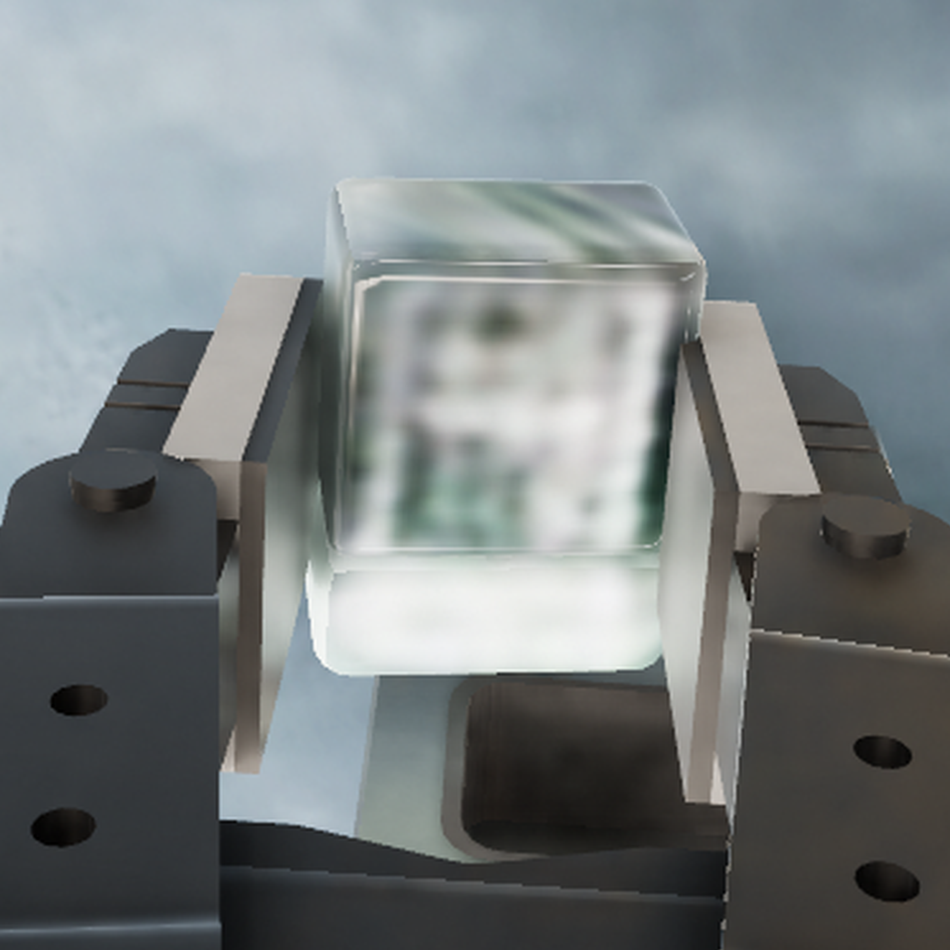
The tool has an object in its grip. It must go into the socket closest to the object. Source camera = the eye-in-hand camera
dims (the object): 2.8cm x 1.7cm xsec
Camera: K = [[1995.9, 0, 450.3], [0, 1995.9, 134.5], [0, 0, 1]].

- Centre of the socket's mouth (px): (662, 772)
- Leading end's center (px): (479, 625)
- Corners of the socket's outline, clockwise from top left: (468, 680), (843, 705), (883, 878), (458, 848)
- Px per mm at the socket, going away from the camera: 7.9
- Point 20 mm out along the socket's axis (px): (684, 561)
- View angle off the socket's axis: 52°
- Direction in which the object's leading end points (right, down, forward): [-0.07, 0.94, 0.34]
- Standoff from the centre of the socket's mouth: 11.3 mm
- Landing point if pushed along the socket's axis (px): (471, 741)
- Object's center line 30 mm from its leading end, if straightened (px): (500, 287)
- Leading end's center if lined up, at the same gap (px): (674, 655)
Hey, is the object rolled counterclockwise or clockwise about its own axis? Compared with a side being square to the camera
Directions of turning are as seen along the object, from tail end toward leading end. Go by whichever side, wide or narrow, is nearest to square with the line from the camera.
Counterclockwise
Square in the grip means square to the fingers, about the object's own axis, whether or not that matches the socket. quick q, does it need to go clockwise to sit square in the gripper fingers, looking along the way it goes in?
yes
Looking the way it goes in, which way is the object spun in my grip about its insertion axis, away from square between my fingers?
Counterclockwise
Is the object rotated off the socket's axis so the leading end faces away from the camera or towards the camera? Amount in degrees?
0°
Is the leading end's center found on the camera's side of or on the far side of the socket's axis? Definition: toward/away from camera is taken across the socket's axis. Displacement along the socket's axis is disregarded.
Far side
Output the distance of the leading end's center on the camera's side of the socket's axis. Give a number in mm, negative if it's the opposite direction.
-1.4
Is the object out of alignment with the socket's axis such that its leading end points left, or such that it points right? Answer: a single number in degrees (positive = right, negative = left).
-1
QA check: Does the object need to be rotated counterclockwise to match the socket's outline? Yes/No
No
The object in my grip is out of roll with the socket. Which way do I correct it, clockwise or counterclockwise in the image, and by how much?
Clockwise, by 10°.
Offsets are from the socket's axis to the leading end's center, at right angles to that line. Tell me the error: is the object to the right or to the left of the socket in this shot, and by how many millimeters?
To the left, 15.7 millimeters
